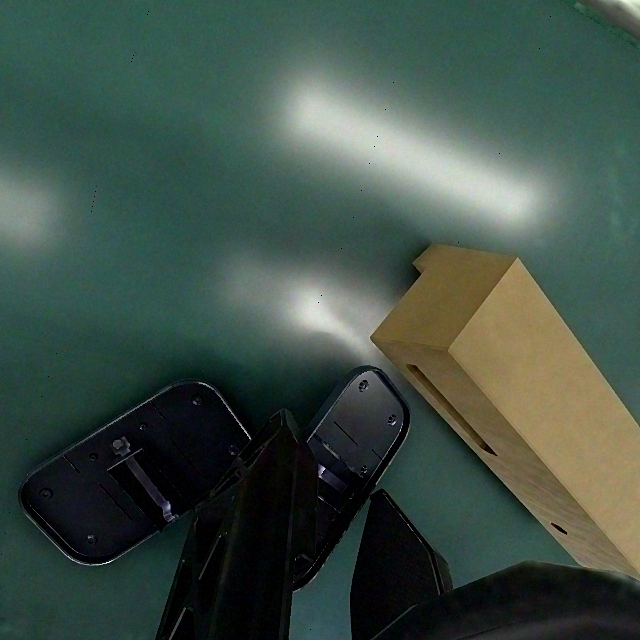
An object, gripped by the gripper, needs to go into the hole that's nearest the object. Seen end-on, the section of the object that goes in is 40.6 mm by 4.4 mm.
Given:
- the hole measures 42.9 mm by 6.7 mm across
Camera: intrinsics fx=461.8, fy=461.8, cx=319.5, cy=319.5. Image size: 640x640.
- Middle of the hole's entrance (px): [451, 411]
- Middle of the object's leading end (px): [392, 386]
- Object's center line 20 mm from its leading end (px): [357, 437]
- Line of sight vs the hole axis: 74.0°
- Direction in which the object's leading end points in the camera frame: [0.59, -0.76, 0.27]
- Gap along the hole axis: 2.8 mm
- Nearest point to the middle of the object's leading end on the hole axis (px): [446, 418]
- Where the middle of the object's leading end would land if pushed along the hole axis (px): [397, 379]
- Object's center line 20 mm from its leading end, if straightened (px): [354, 435]

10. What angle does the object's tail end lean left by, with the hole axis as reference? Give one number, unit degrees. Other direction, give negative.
-3.3

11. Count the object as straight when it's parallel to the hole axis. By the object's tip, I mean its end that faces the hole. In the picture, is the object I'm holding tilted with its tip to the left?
Yes

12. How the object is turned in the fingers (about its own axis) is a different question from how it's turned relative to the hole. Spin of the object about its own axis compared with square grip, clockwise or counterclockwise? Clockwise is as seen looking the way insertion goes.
Clockwise

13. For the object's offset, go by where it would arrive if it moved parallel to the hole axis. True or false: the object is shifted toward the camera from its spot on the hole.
False

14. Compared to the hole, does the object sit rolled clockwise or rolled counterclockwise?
Clockwise

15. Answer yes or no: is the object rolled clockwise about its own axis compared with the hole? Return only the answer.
Yes
